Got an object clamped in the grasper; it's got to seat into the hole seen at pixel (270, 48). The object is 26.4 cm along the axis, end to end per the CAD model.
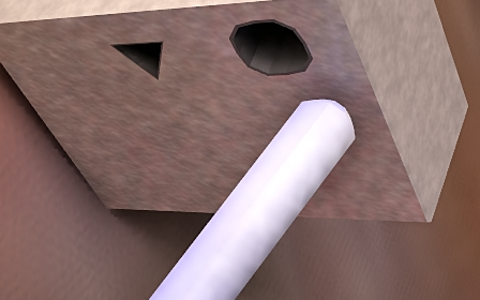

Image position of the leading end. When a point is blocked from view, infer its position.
(331,116)

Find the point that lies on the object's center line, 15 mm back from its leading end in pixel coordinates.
(262,206)

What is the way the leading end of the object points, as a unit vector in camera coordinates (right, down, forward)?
[0.60, -0.73, 0.33]

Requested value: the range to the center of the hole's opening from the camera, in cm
13.6 cm

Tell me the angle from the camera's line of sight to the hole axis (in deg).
52 deg

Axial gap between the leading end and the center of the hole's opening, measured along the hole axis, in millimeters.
3.0 mm

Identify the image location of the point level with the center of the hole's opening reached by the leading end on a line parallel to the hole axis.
(338,96)

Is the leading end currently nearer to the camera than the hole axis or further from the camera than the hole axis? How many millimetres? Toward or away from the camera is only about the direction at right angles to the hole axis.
Further, 4.2 mm

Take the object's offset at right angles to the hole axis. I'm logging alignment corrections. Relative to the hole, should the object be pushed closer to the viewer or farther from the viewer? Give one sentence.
It should be pushed closer to the viewer.

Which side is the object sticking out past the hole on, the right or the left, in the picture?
right

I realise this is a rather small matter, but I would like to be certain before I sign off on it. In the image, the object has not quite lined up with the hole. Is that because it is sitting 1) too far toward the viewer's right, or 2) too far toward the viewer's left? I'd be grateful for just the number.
1

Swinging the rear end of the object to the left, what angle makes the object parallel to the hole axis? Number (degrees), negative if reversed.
-14

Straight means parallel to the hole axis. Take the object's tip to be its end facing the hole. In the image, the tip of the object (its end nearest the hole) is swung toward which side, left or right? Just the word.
right
